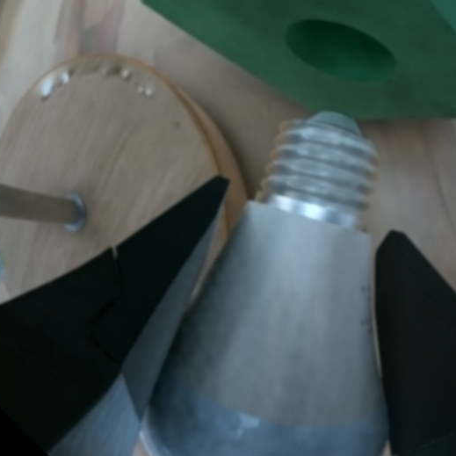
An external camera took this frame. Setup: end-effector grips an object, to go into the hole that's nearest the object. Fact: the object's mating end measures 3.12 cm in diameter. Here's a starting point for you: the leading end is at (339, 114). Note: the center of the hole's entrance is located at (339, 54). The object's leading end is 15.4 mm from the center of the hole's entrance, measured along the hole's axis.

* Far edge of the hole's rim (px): (333, 76)
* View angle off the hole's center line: 65°
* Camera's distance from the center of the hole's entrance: 9.3 cm
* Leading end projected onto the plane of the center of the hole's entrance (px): (356, 61)
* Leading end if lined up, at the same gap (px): (321, 107)
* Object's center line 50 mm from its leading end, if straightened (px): (281, 305)
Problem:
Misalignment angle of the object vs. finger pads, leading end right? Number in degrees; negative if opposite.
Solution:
-1
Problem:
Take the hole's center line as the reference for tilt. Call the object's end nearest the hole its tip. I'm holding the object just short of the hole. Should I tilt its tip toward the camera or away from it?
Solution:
Toward the camera.
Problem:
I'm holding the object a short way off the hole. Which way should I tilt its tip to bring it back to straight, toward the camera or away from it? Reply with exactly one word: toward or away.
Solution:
toward
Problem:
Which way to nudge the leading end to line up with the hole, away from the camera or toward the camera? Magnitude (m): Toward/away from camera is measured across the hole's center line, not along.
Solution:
Toward, 0.001 m
